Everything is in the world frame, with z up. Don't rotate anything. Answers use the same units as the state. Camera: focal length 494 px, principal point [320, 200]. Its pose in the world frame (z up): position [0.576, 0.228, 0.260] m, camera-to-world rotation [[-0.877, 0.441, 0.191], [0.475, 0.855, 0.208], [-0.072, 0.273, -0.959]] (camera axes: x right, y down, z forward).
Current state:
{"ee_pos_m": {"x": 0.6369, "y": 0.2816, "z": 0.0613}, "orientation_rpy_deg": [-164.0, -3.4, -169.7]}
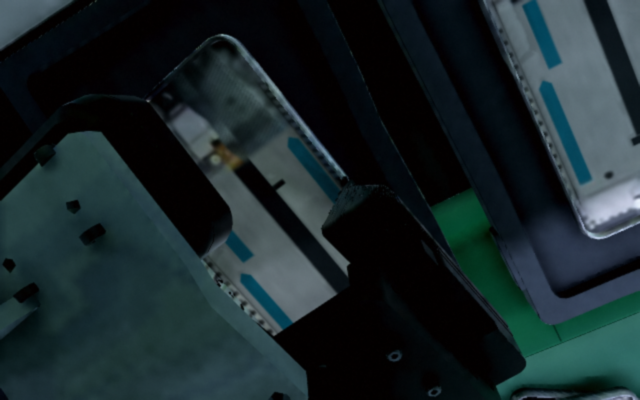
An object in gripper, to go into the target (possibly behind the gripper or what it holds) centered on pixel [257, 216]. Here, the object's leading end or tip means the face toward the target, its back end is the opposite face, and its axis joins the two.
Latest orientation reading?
[-164.0, -3.4, -169.7]

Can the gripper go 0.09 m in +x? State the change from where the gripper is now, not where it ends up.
{"x": 0.0900, "y": 0.0000, "z": 0.0000}
